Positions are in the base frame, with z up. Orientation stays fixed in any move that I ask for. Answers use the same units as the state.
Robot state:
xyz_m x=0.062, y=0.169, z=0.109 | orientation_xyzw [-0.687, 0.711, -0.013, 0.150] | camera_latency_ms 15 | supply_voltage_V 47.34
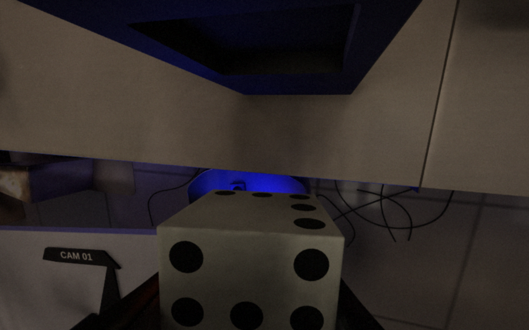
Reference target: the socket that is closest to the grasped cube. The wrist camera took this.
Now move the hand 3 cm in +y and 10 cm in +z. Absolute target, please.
x=0.062, y=0.199, z=0.209
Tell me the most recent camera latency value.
15 ms
